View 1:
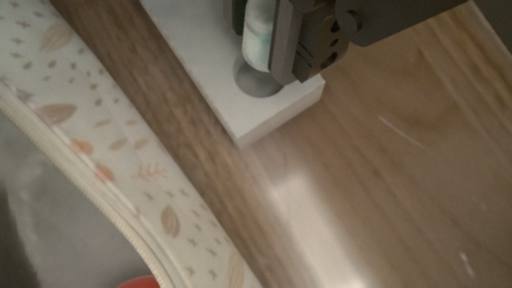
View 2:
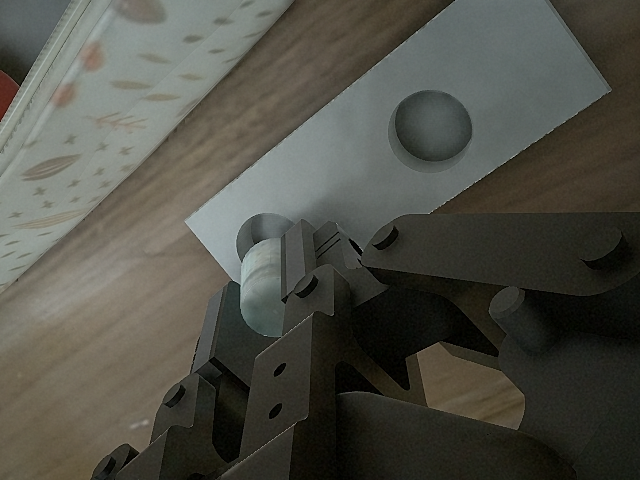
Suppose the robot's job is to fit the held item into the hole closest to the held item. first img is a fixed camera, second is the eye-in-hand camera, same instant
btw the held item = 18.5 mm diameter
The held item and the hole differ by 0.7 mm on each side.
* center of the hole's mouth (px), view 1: (260, 70)
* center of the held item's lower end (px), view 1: (270, 49)
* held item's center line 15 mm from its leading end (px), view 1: (272, 18)
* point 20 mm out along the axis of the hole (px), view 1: (260, 47)
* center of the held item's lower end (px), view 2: (277, 271)
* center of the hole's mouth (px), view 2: (271, 248)
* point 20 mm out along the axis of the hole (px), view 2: (246, 277)
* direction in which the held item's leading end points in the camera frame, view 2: [-0.04, -0.36, 0.93]
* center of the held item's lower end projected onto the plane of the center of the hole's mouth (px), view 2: (287, 259)
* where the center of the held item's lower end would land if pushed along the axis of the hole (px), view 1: (270, 59)
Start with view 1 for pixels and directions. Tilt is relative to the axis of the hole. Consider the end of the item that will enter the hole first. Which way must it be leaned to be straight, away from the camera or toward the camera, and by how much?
Away from the camera, 16°
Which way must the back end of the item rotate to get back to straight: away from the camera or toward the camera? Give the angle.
Toward the camera, 16°
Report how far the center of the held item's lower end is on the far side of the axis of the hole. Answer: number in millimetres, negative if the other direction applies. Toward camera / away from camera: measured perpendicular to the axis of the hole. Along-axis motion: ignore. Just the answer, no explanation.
4.0
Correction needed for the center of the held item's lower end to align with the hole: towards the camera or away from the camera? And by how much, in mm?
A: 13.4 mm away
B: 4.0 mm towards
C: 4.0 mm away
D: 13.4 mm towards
B
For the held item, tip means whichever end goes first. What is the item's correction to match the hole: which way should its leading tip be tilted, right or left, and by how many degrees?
Right, 3 degrees
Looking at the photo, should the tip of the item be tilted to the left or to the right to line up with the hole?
To the right.
